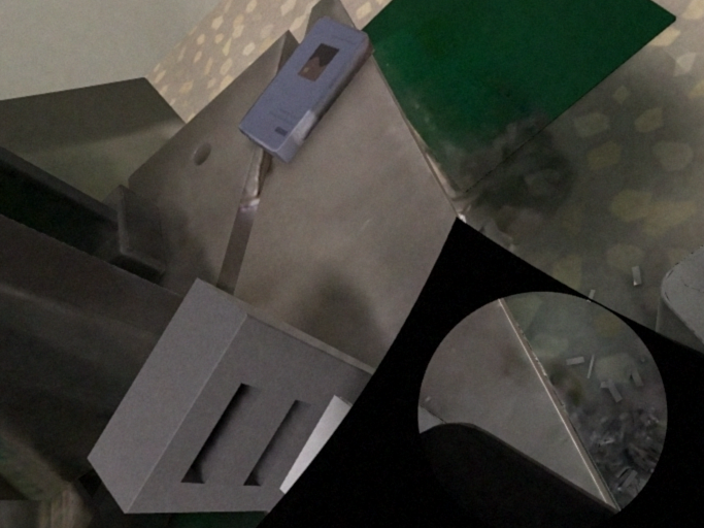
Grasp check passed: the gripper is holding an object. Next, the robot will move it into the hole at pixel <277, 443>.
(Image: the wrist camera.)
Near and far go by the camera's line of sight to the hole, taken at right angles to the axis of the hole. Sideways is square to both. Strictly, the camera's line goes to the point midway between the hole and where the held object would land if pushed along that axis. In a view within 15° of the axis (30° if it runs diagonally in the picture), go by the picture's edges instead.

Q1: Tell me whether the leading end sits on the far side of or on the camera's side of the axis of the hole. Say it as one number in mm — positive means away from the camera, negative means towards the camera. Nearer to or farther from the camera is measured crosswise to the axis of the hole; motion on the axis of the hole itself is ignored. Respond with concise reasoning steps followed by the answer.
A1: Leading end at [311, 442], hole at [277, 443]
Gap along the axis ≈ 34.1 mm
Pushed straight in, it lands at [255, 394]
Its miss has a component of 51.8 px towards the camera
Scale that way ≈ 1.86 px/mm
Offset = 51.8 / 1.86 = 27.8 mm
Answer: -27.8

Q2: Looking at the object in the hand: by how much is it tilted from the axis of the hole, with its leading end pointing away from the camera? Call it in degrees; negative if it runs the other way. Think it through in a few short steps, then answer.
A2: If it were straight, the object would be seen about 51° from end-on
It's seen about 53° from end-on
Its back end leans 53 - 51 = 2° away from the camera, so its leading end points towards the camera
Answer: -2

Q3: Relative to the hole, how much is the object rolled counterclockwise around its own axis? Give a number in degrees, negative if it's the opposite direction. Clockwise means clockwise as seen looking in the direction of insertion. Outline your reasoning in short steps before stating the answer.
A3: Across its leading end, its midline runs from [284, 488] to [338, 396]
Matched to the hole, that would run from [282, 488] to [339, 396]
So it's rolled about 2° counterclockwise
Answer: 2

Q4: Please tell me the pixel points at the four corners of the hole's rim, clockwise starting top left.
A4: [295, 399], [311, 404], [261, 486], [242, 485]

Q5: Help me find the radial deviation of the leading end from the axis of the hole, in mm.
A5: 28.9 mm
